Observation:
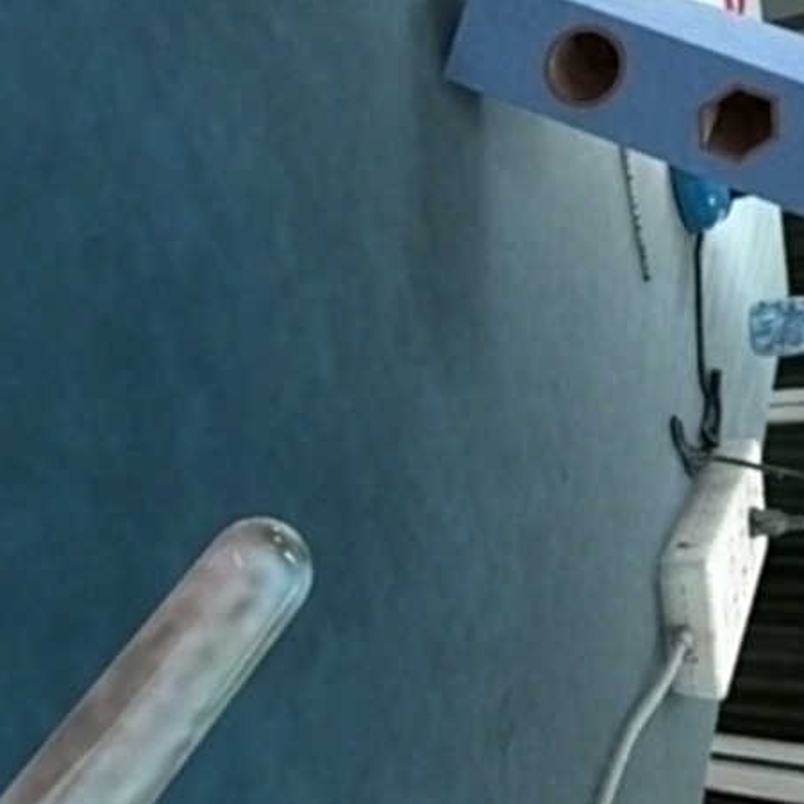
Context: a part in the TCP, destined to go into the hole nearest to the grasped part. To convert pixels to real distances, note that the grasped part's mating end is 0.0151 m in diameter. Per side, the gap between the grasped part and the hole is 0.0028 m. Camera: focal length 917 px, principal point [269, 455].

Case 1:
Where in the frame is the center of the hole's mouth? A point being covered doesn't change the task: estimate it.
[584, 67]
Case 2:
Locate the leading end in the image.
[288, 533]
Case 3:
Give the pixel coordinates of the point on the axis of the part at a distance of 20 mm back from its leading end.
[206, 637]
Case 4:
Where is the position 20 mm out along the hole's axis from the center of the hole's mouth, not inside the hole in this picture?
[569, 88]
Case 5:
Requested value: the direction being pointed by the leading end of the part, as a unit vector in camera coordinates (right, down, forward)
[0.58, -0.68, 0.45]
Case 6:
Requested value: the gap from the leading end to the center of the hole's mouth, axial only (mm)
214 mm
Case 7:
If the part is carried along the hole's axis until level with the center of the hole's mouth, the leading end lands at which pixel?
[595, 75]
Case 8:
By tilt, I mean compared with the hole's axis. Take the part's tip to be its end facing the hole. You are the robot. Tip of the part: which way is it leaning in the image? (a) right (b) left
a
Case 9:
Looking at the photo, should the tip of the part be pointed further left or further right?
It should be pointed further left.
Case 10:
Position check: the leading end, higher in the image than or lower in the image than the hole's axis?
Lower
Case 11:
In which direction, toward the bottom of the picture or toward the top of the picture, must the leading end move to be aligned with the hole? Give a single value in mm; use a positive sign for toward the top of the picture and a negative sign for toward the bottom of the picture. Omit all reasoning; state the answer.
2
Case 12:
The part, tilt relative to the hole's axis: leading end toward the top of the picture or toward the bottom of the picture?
Up
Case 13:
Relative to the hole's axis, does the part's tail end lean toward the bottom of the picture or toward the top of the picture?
Down
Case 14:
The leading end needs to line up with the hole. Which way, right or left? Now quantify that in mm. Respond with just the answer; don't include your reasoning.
Left, 4 mm
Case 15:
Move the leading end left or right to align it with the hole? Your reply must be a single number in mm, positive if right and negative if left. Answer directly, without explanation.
-4
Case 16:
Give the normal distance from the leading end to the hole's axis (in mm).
4 mm
